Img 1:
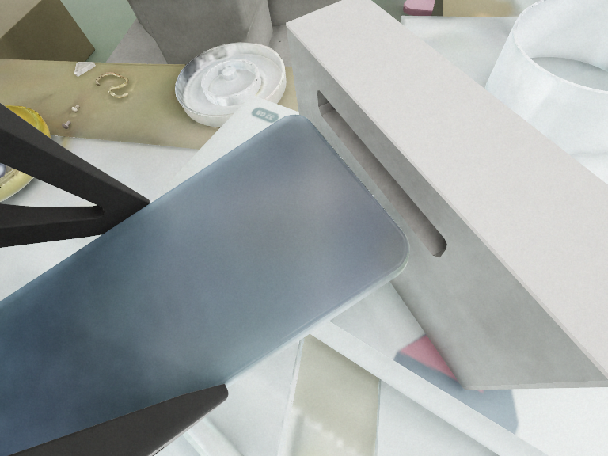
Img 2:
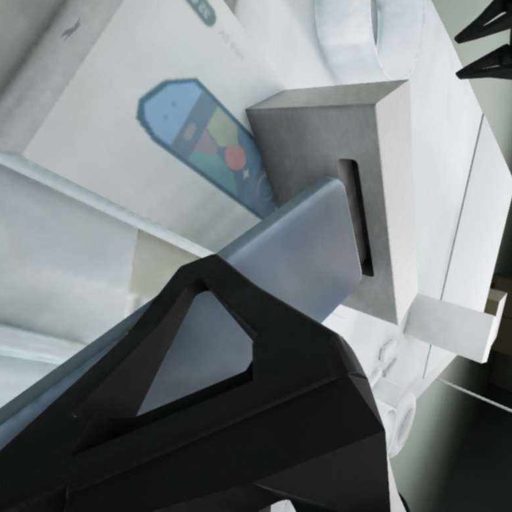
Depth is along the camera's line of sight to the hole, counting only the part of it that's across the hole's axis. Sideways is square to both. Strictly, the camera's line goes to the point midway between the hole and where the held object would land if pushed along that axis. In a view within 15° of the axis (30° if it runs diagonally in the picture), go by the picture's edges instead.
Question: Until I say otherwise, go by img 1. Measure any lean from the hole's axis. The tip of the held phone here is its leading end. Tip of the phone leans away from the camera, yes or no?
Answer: No

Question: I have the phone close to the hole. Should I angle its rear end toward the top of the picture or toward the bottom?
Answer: Top
